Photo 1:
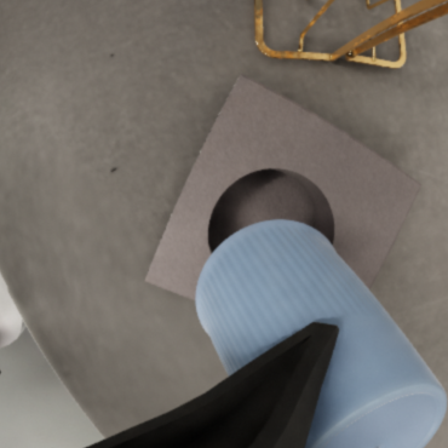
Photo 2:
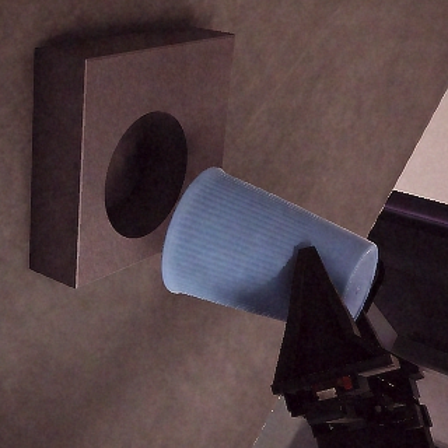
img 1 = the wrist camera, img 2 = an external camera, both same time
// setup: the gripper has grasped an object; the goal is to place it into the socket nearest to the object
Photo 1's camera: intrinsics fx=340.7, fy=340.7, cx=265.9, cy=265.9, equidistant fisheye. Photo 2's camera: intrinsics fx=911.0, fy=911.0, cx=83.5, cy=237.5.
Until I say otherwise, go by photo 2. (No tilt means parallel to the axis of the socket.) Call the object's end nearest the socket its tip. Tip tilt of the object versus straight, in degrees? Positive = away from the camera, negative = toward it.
-8°
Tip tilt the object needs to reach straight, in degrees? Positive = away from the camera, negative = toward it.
+8°
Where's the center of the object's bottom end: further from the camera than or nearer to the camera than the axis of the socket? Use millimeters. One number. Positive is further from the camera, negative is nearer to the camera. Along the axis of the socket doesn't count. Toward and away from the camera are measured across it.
11.3
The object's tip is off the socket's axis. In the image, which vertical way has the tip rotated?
Up
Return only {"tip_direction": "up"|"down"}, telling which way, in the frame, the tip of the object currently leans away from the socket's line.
{"tip_direction": "up"}
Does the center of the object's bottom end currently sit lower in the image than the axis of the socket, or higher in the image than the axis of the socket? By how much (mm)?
lower, 23.8 mm
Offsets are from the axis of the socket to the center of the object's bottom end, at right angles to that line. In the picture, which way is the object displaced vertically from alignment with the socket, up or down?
Down
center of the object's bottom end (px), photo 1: [272, 293]
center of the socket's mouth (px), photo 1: [274, 234]
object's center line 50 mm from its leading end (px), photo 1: [307, 347]
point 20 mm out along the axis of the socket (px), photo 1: [282, 241]
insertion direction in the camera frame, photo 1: [-0.22, -0.28, 0.93]
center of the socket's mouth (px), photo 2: [147, 175]
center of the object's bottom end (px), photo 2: [195, 230]
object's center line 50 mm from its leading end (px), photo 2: [266, 256]
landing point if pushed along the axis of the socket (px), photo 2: [145, 213]
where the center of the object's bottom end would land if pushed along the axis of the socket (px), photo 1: [257, 271]
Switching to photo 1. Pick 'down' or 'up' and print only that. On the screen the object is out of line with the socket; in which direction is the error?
down
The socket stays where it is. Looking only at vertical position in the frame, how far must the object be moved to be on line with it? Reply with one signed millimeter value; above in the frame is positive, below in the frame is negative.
+23.9 mm
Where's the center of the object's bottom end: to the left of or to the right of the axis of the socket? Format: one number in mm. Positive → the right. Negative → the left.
-11.0
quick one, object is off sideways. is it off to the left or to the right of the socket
to the left
